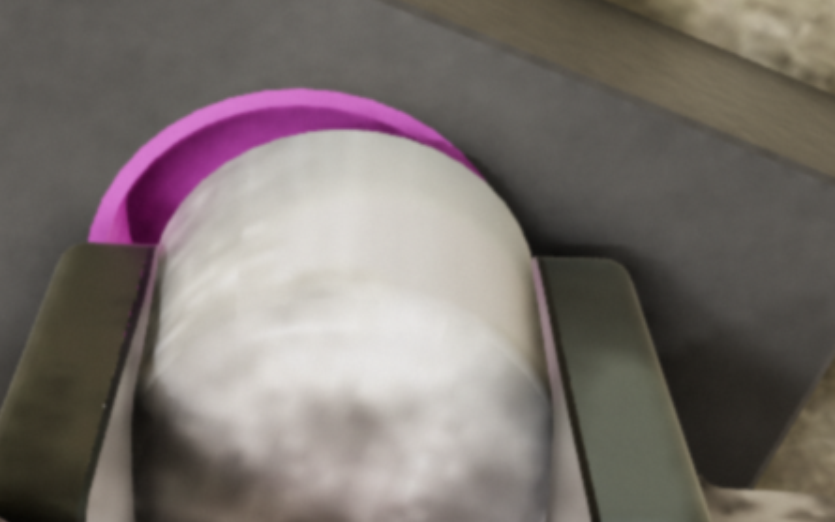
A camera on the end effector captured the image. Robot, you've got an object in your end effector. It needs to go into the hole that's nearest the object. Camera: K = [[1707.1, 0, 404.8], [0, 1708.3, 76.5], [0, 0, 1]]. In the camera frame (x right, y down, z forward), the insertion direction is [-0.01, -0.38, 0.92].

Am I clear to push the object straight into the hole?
No. Swing the object's back end 3 degrees nearer to the camera, pivoting on its leading end. Shift the object 3 mm to the left and 2 mm further from the camera. Then guide it straight in.

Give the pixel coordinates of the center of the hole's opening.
x=302, y=289

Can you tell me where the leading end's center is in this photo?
x=343, y=300

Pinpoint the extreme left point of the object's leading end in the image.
x=148, y=290

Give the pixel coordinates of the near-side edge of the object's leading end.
x=357, y=129

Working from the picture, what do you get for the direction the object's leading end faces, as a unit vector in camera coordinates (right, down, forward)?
[-0.03, -0.44, 0.90]

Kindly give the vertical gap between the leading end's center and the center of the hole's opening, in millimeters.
5 mm

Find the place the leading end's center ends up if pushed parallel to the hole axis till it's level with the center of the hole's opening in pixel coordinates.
x=345, y=270

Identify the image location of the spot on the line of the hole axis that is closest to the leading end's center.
x=299, y=320
